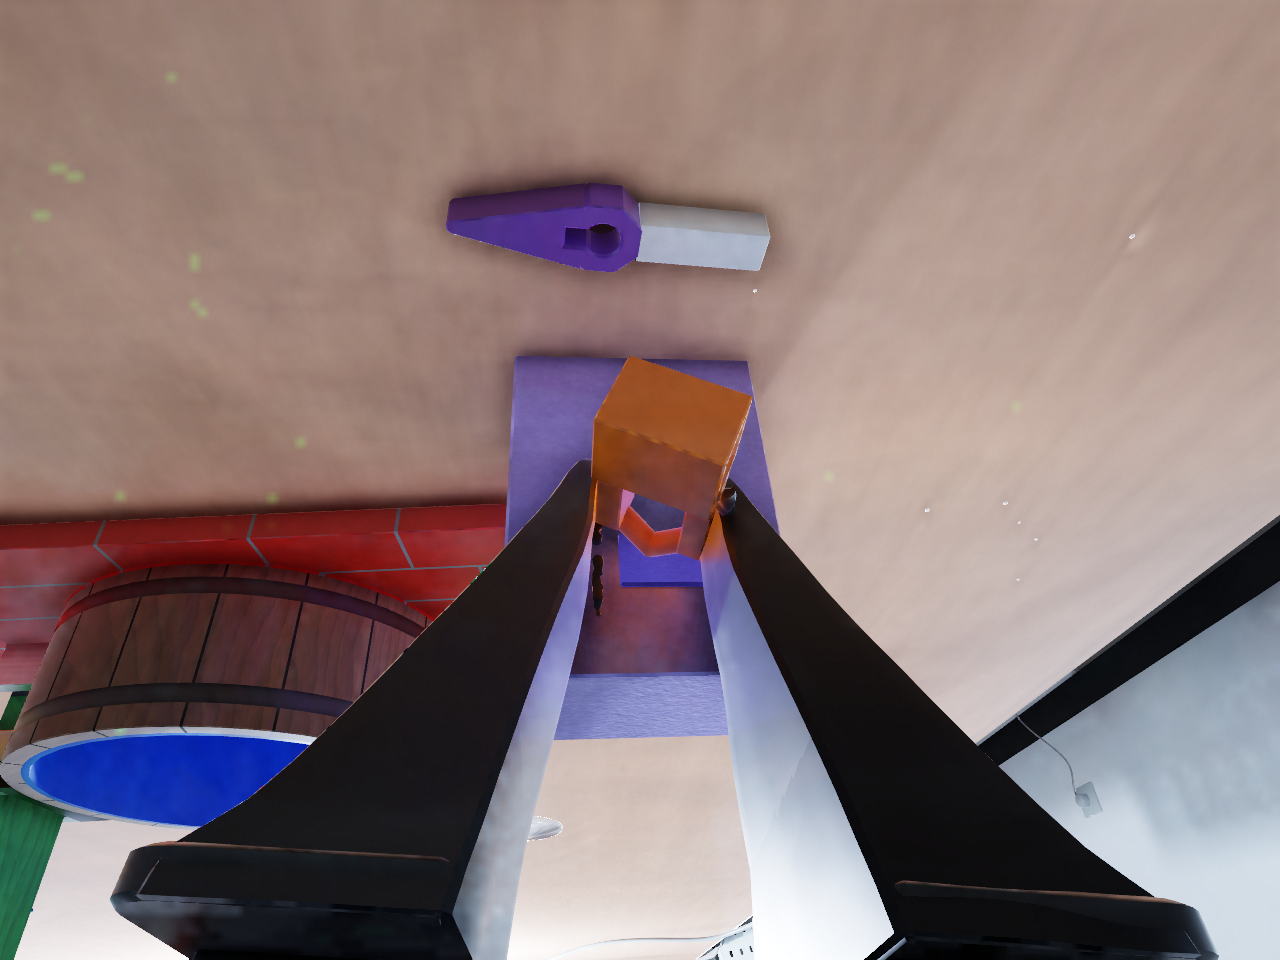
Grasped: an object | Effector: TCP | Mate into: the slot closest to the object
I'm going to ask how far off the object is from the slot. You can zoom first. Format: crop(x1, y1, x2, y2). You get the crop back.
crop(520, 310, 880, 670)
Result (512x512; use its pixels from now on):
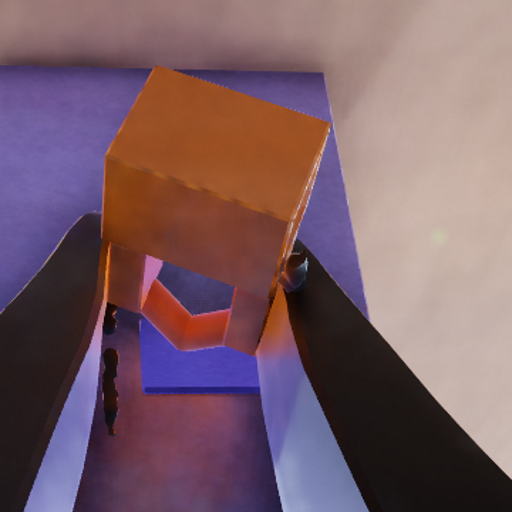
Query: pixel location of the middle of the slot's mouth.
x=227, y=355
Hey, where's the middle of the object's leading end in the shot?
x=184, y=341
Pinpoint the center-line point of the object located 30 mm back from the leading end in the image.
x=210, y=198
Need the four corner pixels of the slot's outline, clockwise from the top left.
x=139, y=318, x=306, y=318, x=317, y=392, x=142, y=394
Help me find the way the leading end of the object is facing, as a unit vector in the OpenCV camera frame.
[-0.08, 0.58, 0.81]
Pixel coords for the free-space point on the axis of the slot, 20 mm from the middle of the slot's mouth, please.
x=249, y=268
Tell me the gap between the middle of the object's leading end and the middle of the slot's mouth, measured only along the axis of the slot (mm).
2 mm
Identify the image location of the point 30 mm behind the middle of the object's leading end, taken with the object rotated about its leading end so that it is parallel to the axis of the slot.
x=211, y=198
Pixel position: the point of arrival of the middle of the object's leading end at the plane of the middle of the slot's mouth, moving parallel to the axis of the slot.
x=183, y=349
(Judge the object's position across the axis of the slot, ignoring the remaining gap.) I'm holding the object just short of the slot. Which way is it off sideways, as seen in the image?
Left.
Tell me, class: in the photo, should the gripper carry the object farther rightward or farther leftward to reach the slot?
It should carry it farther rightward.
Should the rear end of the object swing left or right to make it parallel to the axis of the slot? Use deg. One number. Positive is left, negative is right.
0
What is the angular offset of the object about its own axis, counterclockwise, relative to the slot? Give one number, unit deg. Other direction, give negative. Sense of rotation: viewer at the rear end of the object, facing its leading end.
-24
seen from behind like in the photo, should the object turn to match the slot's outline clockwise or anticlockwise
anticlockwise
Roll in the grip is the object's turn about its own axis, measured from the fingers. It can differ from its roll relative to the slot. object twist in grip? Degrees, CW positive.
+19°
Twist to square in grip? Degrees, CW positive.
-19°
